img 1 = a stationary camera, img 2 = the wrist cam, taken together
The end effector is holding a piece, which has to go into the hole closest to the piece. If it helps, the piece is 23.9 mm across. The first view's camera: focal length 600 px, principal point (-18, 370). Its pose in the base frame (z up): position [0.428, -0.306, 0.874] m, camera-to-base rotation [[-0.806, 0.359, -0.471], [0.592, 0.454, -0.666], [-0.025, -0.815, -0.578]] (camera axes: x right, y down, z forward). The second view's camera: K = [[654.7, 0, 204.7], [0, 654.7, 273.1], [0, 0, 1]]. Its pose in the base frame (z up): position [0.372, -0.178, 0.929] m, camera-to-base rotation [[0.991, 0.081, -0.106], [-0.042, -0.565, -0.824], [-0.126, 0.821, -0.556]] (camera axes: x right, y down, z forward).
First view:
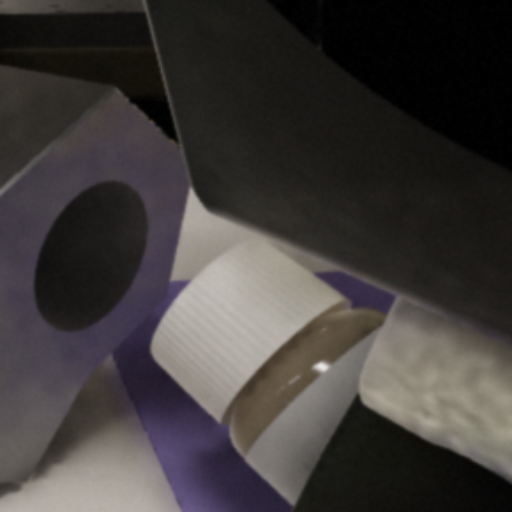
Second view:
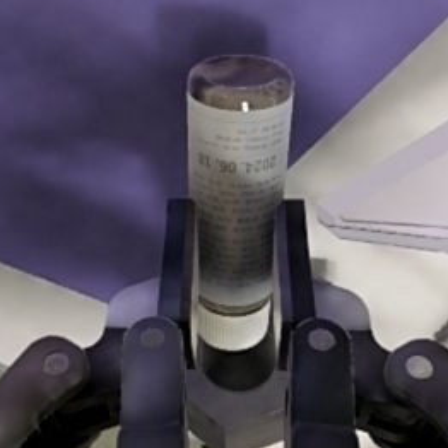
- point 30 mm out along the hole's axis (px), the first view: (264, 339)
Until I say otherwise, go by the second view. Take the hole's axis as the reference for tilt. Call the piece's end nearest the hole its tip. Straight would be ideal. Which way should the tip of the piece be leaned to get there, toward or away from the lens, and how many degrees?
Away from the lens, 16°
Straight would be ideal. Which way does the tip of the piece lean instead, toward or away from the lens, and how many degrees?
Toward the lens, 16°
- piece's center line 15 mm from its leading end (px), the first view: (294, 374)
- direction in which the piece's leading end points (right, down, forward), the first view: [-0.57, -0.67, 0.48]
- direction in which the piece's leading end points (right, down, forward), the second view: [0.00, 0.78, 0.63]
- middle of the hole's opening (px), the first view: (93, 260)
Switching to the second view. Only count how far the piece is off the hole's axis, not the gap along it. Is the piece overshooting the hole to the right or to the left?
left
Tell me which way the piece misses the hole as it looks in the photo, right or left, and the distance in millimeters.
Left, 1.9 millimeters
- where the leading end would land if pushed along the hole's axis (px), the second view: (232, 356)
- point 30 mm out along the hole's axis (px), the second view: (237, 307)
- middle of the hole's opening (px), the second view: (237, 356)
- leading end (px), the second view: (231, 326)
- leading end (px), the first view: (205, 301)
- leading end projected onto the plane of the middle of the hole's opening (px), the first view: (102, 255)
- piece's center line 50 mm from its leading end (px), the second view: (236, 180)
